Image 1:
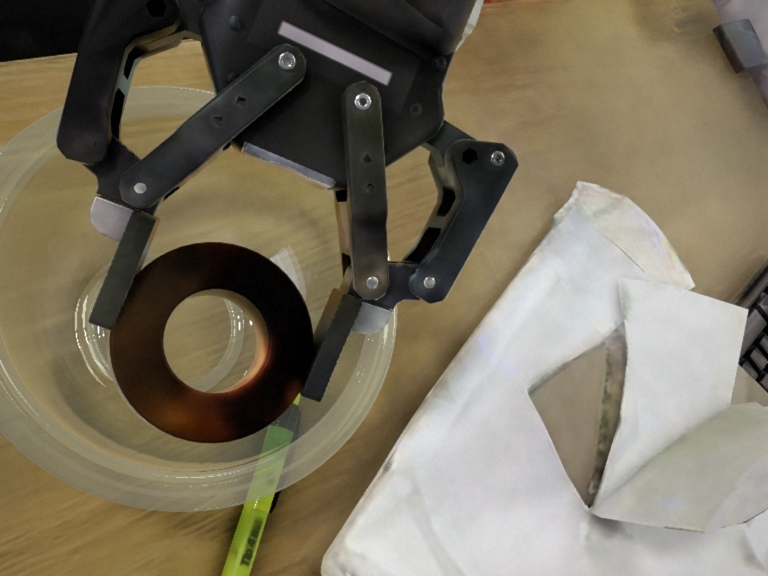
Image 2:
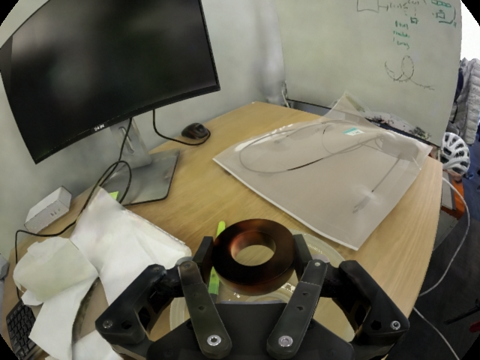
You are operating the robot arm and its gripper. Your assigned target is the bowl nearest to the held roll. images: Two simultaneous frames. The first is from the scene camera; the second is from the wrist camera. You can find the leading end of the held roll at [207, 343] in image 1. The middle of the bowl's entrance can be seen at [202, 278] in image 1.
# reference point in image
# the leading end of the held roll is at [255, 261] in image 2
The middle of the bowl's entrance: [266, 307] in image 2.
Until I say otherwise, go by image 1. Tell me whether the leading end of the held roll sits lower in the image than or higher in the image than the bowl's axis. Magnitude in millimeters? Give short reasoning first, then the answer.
Leading end at [207, 343], bowl at [202, 278]
Gap along the axis ≈ 29.2 mm
Pushed straight in, it lands at [189, 359]
Its miss has a component of 82.2 px down in the image
Scale that way ≈ 2.44 px/mm
Offset = 82.2 / 2.44 = 33.7 mm
So: lower, 33.7 mm

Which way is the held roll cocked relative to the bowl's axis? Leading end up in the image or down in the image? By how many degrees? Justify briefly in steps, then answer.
Leading end at [207, 343]
10 mm back along its center line: [213, 342]
If it were straight, that would be at [214, 337]
The difference has a component of 4.5 px down in the image
At about 2.88 px/mm, that's 4.5 / 2.88 = 1.6 mm
Its top leans asin(1.6 / 10) = 9° that way, so its leading end points up in the image
So: up, 9°

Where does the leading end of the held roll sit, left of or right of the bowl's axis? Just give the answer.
left
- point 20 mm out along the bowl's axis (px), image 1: [214, 263]
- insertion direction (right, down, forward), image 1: [-0.46, 0.28, 0.84]
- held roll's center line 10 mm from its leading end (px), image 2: [254, 253]
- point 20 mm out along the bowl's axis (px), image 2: [265, 301]
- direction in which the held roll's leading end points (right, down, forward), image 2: [0.15, 0.85, 0.50]
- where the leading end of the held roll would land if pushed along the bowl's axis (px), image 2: [258, 274]

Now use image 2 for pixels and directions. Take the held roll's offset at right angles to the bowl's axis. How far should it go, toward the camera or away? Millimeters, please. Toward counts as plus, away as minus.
+33.7 mm

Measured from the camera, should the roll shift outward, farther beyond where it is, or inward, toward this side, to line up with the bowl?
Inward
